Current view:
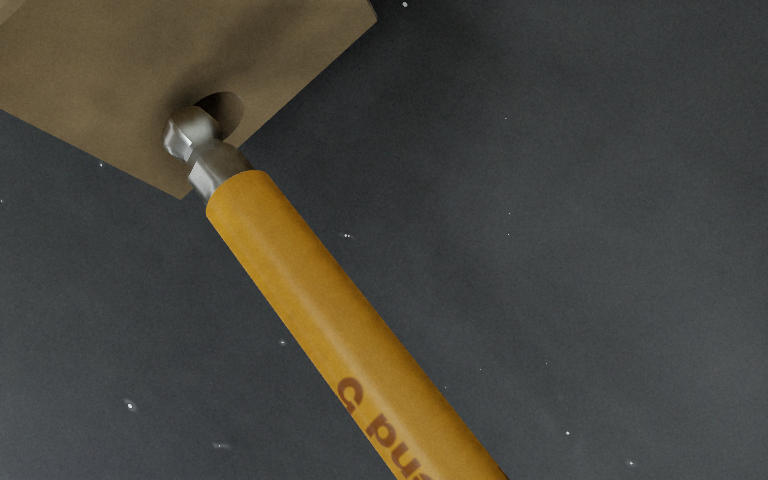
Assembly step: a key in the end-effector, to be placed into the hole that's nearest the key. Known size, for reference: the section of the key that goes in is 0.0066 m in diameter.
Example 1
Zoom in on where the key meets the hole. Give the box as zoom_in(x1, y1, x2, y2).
zoom_in(0, 0, 340, 340)
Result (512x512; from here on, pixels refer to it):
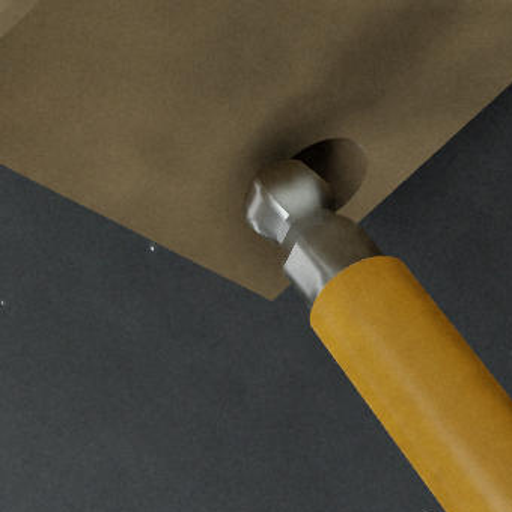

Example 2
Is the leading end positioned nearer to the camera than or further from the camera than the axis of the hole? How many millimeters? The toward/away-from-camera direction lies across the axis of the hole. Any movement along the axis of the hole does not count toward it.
nearer, 6.2 mm

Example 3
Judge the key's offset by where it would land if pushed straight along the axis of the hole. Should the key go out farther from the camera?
Yes

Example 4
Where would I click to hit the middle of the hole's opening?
[318, 183]

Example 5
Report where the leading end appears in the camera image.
[273, 184]

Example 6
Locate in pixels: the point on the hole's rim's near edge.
[295, 153]

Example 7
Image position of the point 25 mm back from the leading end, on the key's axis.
[466, 438]

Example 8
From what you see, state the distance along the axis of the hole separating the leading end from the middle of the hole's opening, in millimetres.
2.2 mm

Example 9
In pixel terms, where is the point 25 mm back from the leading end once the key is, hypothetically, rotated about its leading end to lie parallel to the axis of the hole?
[470, 436]

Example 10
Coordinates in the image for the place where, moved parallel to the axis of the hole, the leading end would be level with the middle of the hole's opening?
[258, 164]
